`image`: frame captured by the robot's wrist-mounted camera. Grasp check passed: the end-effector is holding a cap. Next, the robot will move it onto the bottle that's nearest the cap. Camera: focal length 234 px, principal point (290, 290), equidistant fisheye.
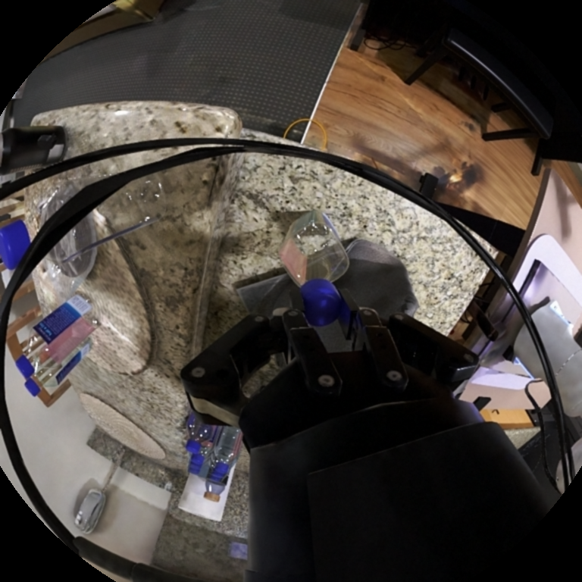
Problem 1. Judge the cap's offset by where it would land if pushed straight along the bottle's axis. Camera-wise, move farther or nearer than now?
Nearer
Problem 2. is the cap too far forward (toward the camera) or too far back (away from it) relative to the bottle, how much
too far back, 8.3 mm
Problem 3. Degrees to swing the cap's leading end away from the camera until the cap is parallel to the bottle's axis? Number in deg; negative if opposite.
-1.9
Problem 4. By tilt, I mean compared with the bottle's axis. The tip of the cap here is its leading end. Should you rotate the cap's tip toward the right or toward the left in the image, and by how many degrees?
Toward the right, 9.4°
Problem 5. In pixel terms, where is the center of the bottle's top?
(314, 277)
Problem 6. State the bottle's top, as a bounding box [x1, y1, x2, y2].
[298, 262, 329, 291]
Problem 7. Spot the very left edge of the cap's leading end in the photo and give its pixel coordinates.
(296, 299)
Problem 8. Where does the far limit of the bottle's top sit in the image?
(313, 291)
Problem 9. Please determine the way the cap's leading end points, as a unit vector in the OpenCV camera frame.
[-0.07, -0.42, 0.91]
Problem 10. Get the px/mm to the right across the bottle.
1.2
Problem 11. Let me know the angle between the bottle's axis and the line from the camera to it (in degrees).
23.4°
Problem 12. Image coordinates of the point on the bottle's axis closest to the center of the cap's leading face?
(313, 287)
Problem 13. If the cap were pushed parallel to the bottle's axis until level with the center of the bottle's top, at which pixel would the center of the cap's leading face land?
(317, 286)
